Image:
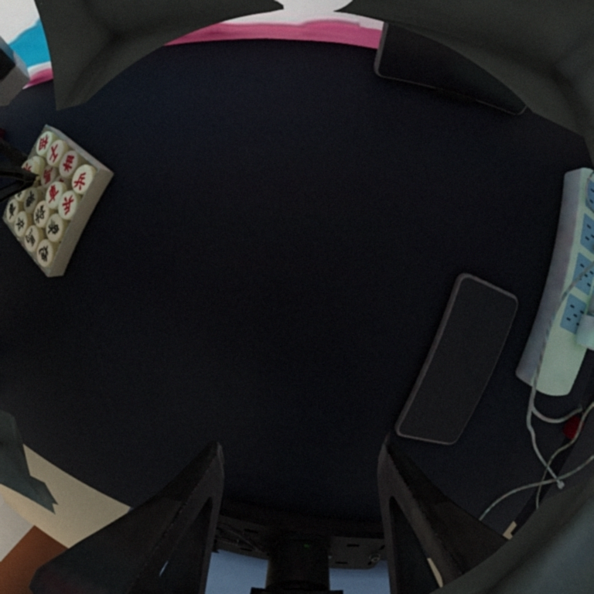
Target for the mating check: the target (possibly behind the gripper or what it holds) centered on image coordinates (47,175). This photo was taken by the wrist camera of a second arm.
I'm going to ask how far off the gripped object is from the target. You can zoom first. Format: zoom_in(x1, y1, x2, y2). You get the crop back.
zoom_in(0, 120, 100, 220)
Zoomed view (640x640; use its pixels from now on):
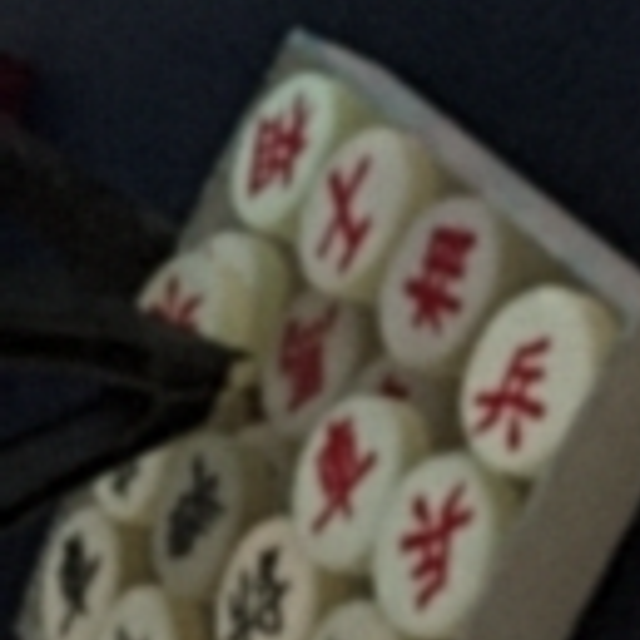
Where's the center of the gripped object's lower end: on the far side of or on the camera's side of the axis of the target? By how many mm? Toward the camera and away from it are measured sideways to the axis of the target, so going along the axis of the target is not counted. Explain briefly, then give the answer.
Leading end at [206, 346], target at [306, 358]
Gap along the axis ≈ 20.8 mm
Pushed straight on, it lands at [297, 369]
Its miss has a component of 5.9 px away from the camera
Scale that way ≈ 3.35 px/mm
Offset = 5.9 / 3.35 = 1.8 mm
So: Far side, 1.8 mm
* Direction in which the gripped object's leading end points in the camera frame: [0.02, -0.14, 0.99]
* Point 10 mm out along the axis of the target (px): [263, 347]
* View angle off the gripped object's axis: 54°
